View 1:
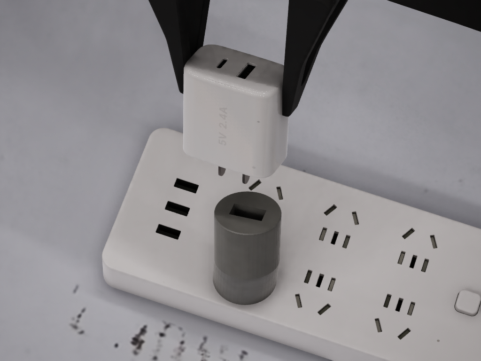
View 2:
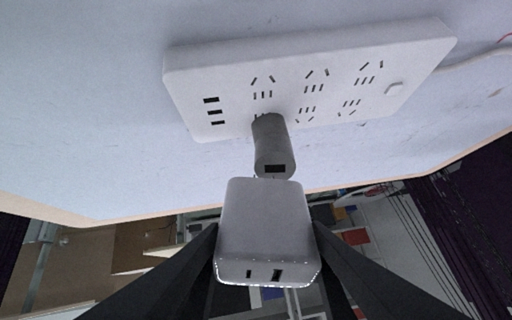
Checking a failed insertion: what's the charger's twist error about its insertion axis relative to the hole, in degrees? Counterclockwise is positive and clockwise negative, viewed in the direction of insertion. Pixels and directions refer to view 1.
-9°

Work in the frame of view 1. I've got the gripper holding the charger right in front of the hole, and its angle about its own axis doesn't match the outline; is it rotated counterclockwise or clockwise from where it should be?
It's rotated 9° clockwise from where it should be.

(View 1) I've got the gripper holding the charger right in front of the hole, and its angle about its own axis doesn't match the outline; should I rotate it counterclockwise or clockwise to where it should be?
Rotate it 9° counterclockwise.

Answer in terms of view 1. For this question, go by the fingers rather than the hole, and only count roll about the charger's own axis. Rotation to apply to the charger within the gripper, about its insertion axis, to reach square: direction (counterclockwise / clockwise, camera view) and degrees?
counterclockwise, 8°

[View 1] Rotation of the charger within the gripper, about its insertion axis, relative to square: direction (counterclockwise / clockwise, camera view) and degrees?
clockwise, 8°

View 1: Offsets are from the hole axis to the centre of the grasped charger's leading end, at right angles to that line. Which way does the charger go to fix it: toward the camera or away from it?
Toward the camera, 7.8 mm.

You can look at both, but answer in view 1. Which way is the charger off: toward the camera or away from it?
Away from the camera, 7.8 mm.

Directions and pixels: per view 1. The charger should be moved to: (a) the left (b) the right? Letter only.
b

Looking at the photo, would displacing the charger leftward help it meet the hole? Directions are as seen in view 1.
No

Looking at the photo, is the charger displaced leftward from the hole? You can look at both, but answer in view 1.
Yes
